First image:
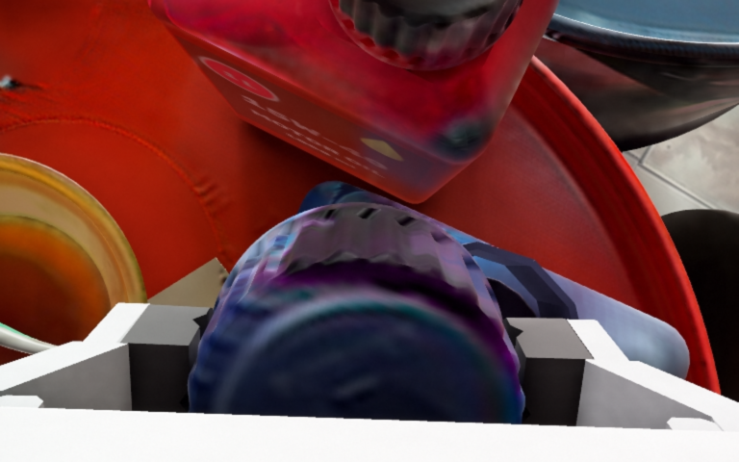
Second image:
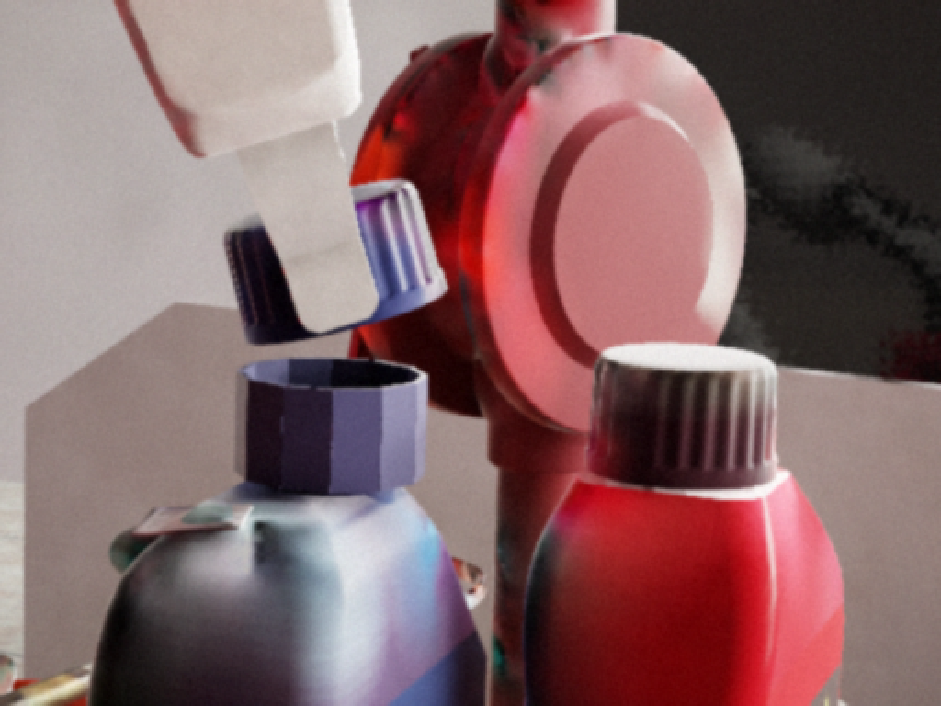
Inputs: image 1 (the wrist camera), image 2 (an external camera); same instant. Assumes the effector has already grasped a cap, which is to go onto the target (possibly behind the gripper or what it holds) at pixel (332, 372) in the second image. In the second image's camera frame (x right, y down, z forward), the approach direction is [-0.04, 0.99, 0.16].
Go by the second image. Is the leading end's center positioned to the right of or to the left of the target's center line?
Right
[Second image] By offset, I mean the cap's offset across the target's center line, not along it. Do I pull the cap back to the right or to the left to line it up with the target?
left
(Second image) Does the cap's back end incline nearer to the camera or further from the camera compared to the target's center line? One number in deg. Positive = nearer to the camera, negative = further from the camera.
0
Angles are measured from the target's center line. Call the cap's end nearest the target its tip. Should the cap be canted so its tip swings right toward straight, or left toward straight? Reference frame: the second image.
Left
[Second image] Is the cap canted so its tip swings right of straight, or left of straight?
Right
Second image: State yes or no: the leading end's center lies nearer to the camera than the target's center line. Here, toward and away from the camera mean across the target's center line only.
No
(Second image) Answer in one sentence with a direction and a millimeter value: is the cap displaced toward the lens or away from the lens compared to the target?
It is displaced 21.6 mm away from the lens.
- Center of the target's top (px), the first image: (473, 357)
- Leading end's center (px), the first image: (357, 343)
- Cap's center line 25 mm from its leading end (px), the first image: (356, 416)
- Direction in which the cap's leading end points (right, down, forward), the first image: [-0.01, -0.24, 0.97]
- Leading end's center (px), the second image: (346, 313)
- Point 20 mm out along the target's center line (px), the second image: (335, 283)
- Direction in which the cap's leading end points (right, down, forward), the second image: [0.24, 0.95, 0.18]
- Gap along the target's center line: 10.2 mm
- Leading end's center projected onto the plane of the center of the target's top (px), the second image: (344, 357)
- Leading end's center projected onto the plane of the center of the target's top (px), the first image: (356, 336)
